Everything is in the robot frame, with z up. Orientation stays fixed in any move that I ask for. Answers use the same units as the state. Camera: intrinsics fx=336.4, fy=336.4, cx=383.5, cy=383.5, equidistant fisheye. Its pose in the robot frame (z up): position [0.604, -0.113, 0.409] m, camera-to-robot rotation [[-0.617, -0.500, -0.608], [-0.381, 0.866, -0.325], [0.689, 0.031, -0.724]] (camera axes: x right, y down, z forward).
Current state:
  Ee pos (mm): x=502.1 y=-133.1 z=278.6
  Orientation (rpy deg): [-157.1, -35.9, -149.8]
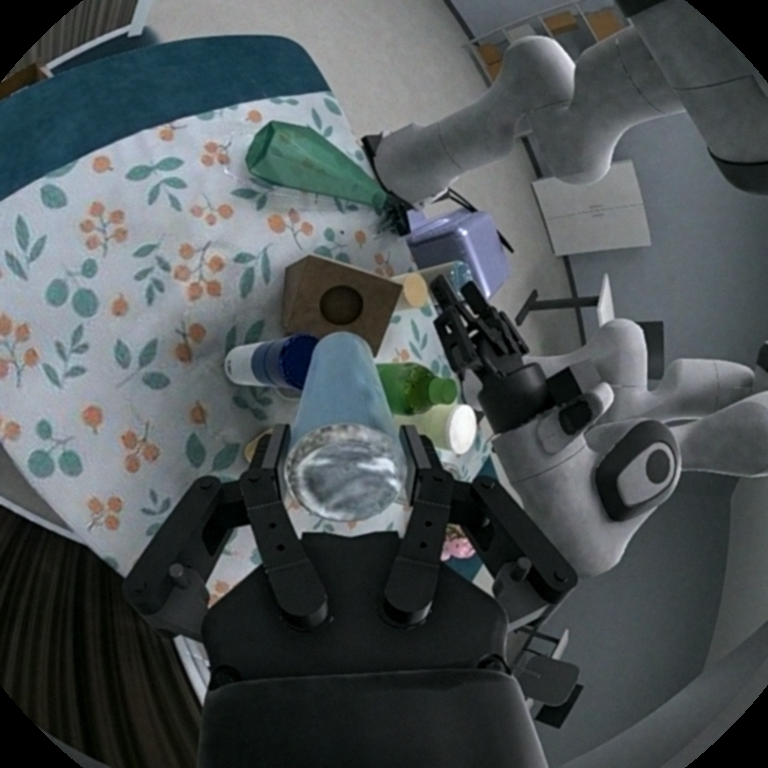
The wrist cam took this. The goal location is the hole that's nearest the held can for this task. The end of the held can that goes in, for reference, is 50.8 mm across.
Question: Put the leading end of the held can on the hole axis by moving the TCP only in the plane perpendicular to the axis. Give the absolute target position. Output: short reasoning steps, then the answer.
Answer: Now at x=502.1 y=-133.1 z=278.6
Move by x=13.9 y=-13.8 z=6.1
x: 502.1 + 13.9 = 516.0
y: -133.1 - 13.8 = -146.9
z: 278.6 + 6.1 = 284.7
So: x=516.0 y=-146.9 z=284.7
